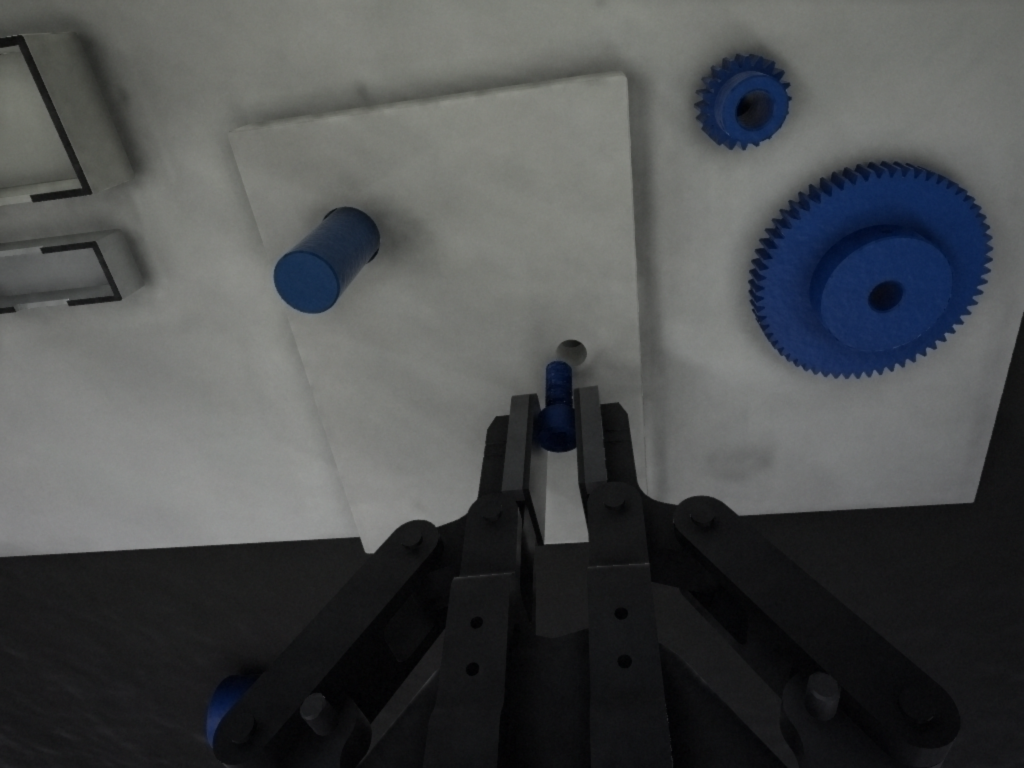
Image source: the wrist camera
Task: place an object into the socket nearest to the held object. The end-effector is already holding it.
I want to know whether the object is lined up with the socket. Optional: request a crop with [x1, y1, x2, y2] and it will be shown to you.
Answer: [510, 300, 650, 440]
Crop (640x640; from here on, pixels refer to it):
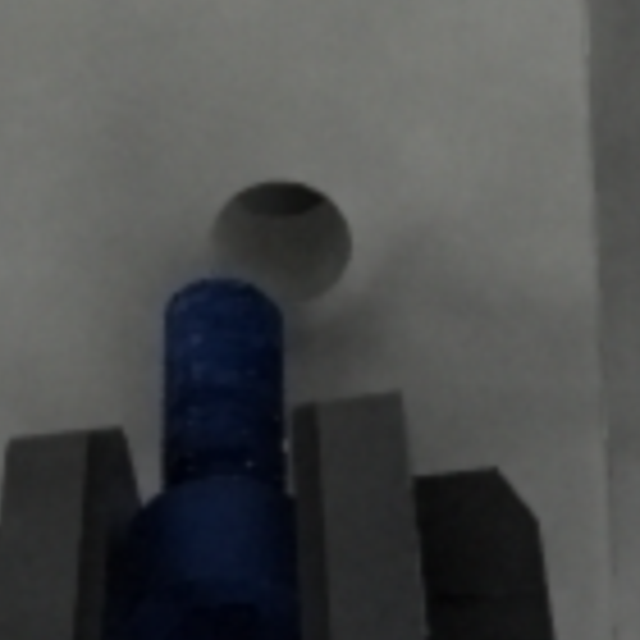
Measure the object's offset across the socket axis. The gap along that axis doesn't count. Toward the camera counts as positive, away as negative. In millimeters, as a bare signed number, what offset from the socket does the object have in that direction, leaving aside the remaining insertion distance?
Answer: -4
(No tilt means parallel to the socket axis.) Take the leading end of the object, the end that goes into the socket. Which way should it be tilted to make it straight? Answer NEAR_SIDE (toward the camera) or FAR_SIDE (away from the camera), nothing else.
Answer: FAR_SIDE
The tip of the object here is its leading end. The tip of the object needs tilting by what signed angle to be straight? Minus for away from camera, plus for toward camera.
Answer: -18°
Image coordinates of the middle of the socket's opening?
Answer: [279, 246]
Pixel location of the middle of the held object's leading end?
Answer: [223, 316]
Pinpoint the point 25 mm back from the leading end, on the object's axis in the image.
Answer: [224, 620]
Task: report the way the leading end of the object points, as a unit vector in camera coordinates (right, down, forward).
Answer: [0.04, -0.74, 0.67]
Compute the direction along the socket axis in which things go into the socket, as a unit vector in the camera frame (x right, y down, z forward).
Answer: [0.07, -0.50, 0.87]
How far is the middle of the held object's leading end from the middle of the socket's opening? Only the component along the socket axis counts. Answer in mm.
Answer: 2 mm
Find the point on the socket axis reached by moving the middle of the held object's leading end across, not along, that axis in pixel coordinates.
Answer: [280, 262]
